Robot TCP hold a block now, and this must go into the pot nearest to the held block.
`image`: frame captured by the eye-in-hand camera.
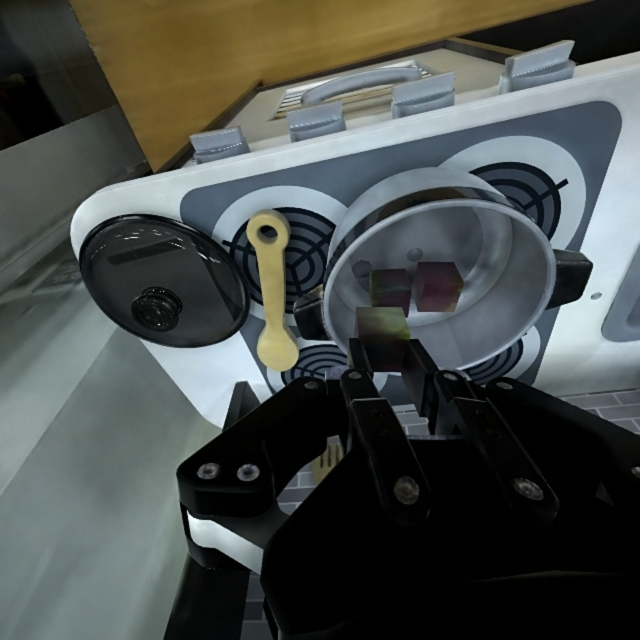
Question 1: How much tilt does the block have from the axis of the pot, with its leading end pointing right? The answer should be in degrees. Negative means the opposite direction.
-2
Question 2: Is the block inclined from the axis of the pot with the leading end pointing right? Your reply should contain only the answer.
No
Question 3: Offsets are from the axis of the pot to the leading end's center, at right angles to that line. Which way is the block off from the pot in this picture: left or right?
left
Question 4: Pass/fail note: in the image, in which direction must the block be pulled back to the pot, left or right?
Right
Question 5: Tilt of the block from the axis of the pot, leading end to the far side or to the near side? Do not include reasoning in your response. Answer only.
Far side
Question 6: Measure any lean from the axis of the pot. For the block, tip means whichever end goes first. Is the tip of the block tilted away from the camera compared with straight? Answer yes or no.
yes
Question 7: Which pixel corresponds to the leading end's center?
[376, 325]
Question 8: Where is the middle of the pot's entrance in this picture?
[433, 308]
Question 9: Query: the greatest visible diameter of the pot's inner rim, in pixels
227
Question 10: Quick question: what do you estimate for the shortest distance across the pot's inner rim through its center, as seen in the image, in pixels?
159
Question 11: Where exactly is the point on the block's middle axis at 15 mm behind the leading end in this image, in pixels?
[380, 341]
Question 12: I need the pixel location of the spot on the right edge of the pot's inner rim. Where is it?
[550, 281]
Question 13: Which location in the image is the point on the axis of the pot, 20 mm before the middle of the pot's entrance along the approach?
[442, 333]
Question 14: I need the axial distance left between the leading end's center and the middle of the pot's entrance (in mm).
5.7
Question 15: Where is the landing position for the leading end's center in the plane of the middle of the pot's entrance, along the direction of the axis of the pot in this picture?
[375, 318]
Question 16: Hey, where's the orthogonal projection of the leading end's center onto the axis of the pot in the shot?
[435, 315]
